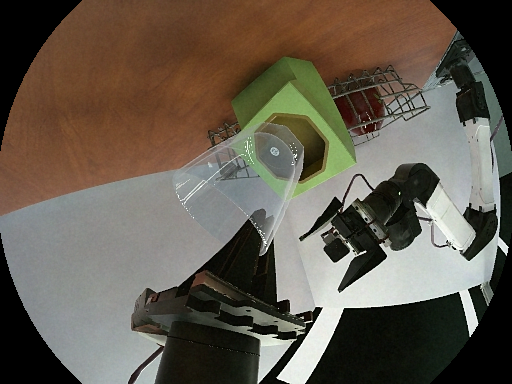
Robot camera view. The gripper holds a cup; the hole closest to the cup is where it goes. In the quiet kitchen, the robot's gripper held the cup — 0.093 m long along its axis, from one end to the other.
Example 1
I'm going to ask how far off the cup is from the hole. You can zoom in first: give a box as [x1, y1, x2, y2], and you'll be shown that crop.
[190, 90, 380, 280]
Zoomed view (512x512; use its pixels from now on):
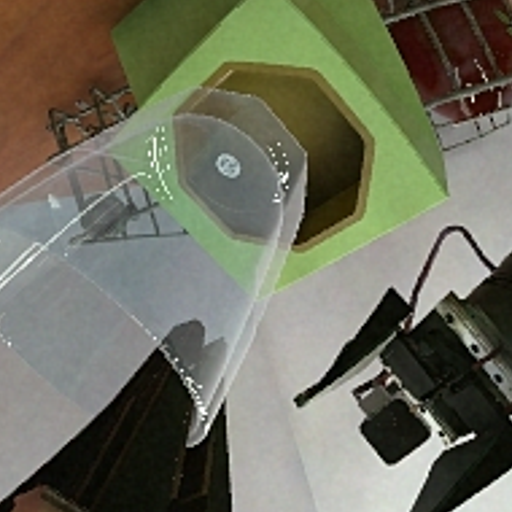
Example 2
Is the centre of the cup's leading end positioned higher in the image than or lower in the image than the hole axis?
Higher
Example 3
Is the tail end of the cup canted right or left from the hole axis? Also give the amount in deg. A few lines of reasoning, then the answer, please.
Leading end at [230, 163]
50 mm back along its center line: [156, 246]
If it were straight, that would be at [175, 236]
The difference has a component of 21.5 px left
At about 3.18 px/mm, that's 21.5 / 3.18 = 6.8 mm
Its tail end leans asin(6.8 / 50) = 8° that way, so its leading end points right
Answer: 8° left
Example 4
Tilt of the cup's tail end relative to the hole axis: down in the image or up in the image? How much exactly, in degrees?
7° down
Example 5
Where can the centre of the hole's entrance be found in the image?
[268, 163]
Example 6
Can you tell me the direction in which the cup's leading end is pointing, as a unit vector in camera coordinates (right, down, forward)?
[0.52, -0.65, 0.56]
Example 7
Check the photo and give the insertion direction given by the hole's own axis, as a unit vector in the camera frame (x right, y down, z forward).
[0.40, -0.60, 0.69]
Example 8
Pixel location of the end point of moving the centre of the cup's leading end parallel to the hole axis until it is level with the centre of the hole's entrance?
[240, 150]
